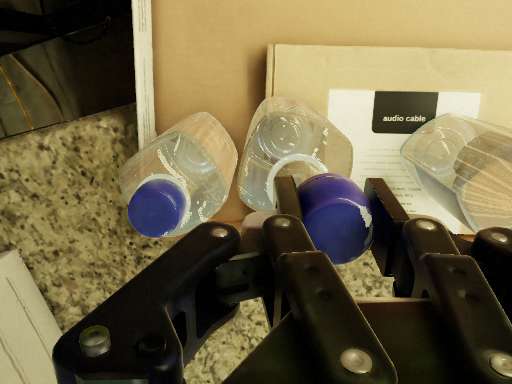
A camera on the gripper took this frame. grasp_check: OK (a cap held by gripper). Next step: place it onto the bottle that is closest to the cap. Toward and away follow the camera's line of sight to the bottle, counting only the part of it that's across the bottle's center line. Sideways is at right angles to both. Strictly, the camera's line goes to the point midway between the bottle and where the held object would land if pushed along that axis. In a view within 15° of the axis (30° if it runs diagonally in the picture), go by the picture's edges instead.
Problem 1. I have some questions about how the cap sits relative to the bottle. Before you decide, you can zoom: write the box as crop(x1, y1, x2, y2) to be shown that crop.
crop(260, 110, 400, 250)
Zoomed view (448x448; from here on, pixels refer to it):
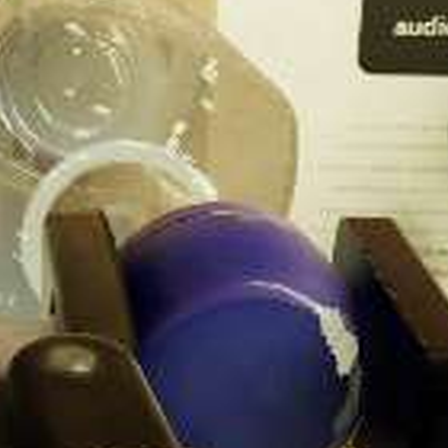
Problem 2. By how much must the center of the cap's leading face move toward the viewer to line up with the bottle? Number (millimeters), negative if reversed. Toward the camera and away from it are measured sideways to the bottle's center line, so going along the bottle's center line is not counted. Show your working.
Leading end at (210, 308), bottle at (132, 276)
Gap along the axis ≈ 34.0 mm
Pushed straight on, it lands at (178, 233)
Its miss has a component of 25.9 px toward the viewer
Scale that way ≈ 6.47 px/mm
Offset = 25.9 / 6.47 = 4.0 mm
Answer: -4.0
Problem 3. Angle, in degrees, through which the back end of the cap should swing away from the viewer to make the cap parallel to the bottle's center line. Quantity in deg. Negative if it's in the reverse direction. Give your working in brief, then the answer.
Leading end at (210, 308)
20 mm back along its center line: (243, 390)
If it were straight, that would be at (235, 367)
The difference has a component of 25.4 px away from the viewer
At about 8.44 px/mm, that's 25.4 / 8.44 = 3.0 mm
Its back end leans asin(3.0 / 20) = 9° that way, so its leading end points toward the viewer
Answer: -9
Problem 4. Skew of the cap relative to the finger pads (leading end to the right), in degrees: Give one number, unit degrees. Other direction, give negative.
-2
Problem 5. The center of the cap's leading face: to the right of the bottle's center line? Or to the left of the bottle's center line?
right
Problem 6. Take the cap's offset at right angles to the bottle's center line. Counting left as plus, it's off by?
-8.5 mm
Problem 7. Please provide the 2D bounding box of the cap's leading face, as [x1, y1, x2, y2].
[91, 197, 329, 411]
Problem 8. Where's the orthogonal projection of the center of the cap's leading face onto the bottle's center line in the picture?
(155, 358)
